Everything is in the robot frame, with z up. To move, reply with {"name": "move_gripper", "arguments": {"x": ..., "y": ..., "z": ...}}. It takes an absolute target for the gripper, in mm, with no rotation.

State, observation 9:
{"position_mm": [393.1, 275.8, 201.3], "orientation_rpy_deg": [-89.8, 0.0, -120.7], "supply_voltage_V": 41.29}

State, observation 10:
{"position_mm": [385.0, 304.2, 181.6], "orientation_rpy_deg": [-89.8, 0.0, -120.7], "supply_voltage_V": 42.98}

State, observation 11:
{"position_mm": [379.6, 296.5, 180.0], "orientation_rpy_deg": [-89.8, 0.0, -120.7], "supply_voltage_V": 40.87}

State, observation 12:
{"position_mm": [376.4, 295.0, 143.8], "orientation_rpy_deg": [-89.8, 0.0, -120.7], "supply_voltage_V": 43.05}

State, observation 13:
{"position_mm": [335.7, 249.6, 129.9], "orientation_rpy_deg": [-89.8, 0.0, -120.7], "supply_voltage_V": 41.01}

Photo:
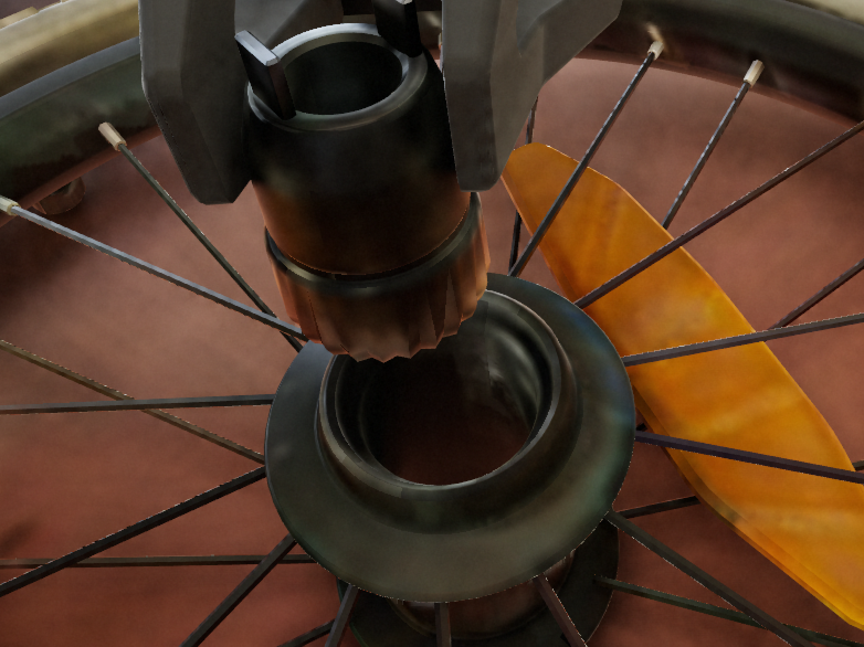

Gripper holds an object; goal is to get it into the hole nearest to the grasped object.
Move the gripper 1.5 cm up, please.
{"name": "move_gripper", "arguments": {"x": 335.7, "y": 249.6, "z": 144.9}}
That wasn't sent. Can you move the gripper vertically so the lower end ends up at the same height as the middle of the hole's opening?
{"name": "move_gripper", "arguments": {"x": 335.7, "y": 249.6, "z": 96.4}}
